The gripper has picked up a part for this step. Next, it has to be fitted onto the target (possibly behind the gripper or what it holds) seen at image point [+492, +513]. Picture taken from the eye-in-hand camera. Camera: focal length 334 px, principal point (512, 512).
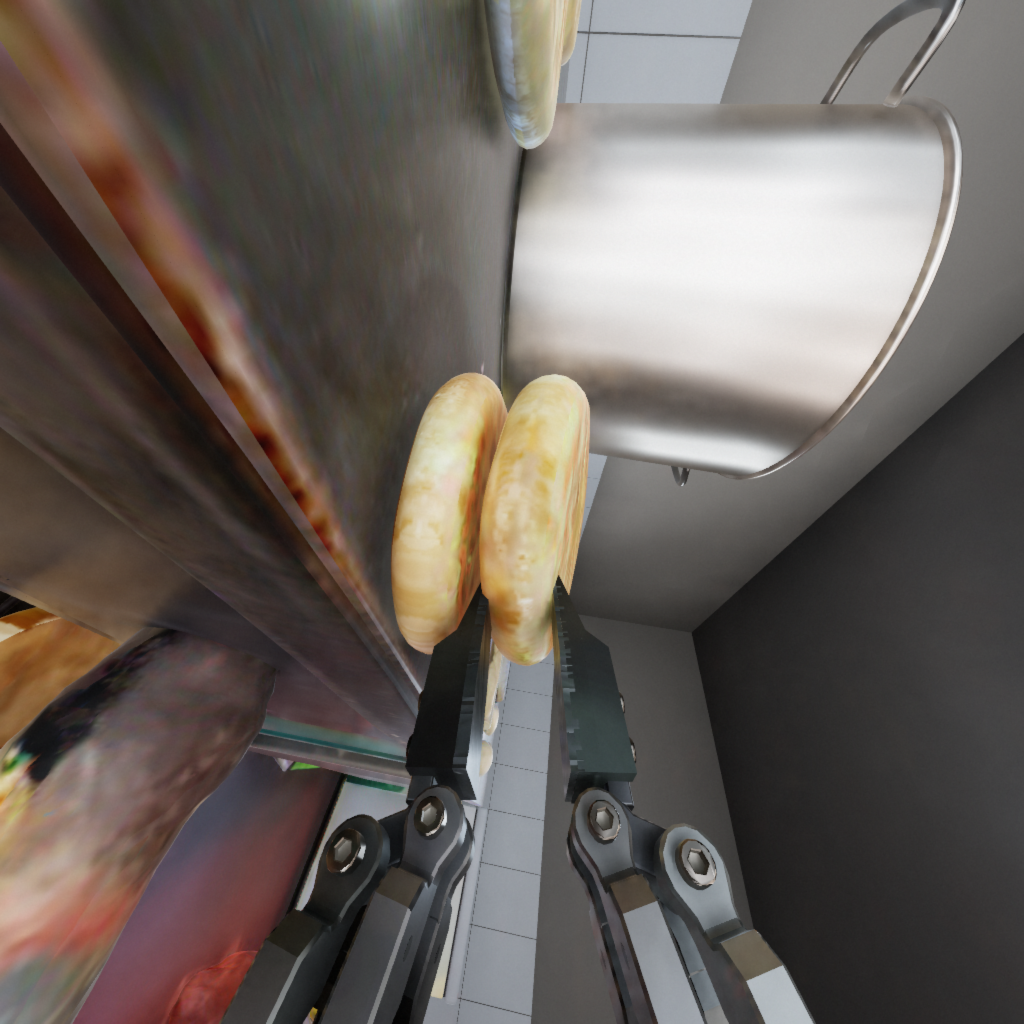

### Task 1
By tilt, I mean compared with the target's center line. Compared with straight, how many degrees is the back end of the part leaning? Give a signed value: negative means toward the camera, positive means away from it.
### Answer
-12°

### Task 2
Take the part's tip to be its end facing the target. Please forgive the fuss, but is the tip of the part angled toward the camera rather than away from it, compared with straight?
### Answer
No

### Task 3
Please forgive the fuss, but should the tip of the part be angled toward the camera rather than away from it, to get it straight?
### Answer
Yes

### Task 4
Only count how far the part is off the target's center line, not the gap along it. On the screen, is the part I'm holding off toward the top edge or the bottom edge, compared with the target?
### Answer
top
